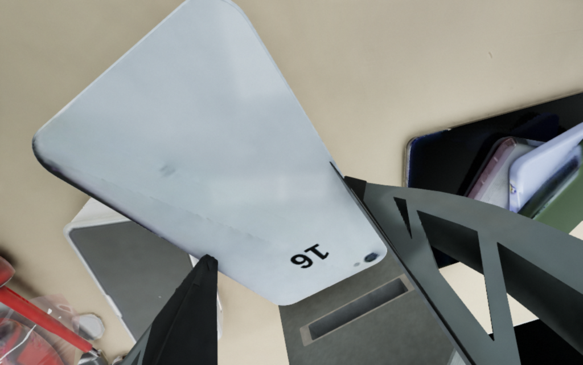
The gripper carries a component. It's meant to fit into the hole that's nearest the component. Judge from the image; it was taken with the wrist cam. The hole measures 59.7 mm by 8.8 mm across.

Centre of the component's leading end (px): [331, 276]
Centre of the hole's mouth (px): [356, 308]
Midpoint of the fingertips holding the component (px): [267, 211]
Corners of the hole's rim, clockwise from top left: [307, 325], [399, 277], [408, 290], [312, 340]
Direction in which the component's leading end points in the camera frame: [0.51, 0.62, 0.59]
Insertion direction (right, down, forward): [0.44, 0.73, 0.52]
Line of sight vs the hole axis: 29°
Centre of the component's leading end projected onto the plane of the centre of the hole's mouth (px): [354, 311]
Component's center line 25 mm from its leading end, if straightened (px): [311, 246]
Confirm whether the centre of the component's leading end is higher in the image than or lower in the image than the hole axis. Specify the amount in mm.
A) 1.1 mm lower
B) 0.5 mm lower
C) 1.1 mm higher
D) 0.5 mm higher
A
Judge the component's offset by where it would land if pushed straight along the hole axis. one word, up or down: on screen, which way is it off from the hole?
down
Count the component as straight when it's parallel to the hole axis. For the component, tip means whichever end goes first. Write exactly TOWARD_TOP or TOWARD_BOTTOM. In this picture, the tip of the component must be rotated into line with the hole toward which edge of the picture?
TOWARD_BOTTOM
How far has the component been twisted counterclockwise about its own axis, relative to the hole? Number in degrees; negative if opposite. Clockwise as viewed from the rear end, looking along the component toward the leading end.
-6
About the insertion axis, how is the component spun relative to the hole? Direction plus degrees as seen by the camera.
CW 6°
